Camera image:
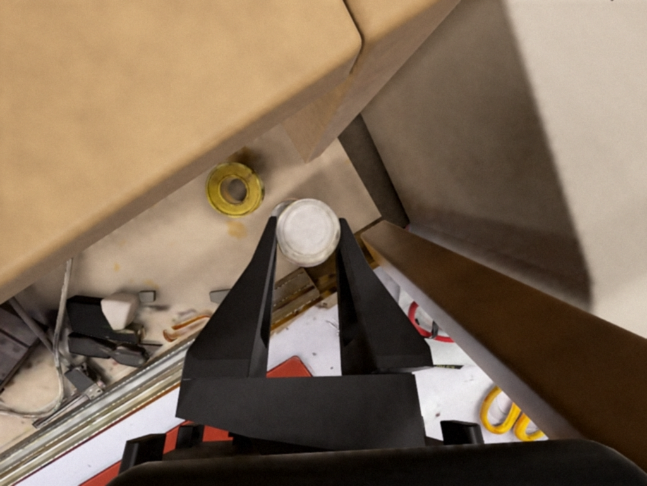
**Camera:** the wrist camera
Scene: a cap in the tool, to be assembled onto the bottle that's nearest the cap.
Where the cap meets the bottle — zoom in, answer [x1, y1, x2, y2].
[250, 170, 380, 300]
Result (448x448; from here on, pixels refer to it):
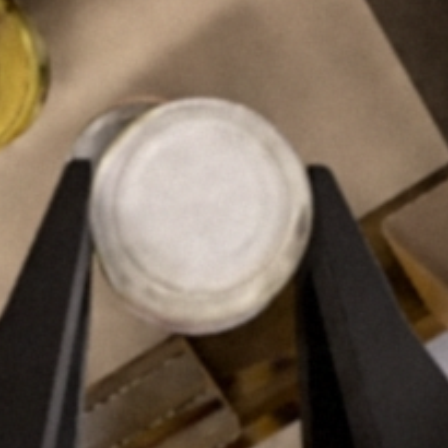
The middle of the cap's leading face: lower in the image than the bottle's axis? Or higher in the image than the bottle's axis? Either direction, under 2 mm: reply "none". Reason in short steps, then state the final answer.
Leading end at [197, 226], bottle at [143, 194]
Gap along the axis ≈ 8.2 mm
Pushed straight on, it lands at [195, 217]
Its miss has a component of 23.3 px toward the bottom of the picture
Scale that way ≈ 6.24 px/mm
Offset = 23.3 / 6.24 = 3.7 mm
Answer: Lower
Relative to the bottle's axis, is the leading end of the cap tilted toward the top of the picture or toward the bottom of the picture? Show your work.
Leading end at [197, 226]
10 mm back along its center line: [201, 212]
If it were straight, that would be at [199, 240]
The difference has a component of 27.0 px toward the top of the picture
At about 6.98 px/mm, that's 27.0 / 6.98 = 3.9 mm
Its back end leans asin(3.9 / 10) = 23° that way, so its leading end points toward the bottom of the picture
Answer: Down
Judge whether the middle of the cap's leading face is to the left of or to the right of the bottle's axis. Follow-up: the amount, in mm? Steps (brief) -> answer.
Leading end at [197, 226], bottle at [143, 194]
Gap along the axis ≈ 8.2 mm
Pushed straight on, it lands at [195, 217]
Its miss has a component of 51.7 px to the right
Scale that way ≈ 6.35 px/mm
Offset = 51.7 / 6.35 = 8.1 mm
Answer: Right, 8.1 mm
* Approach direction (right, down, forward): [-0.09, -0.21, 0.97]
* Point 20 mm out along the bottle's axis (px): [140, 217]
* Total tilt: 23 degrees
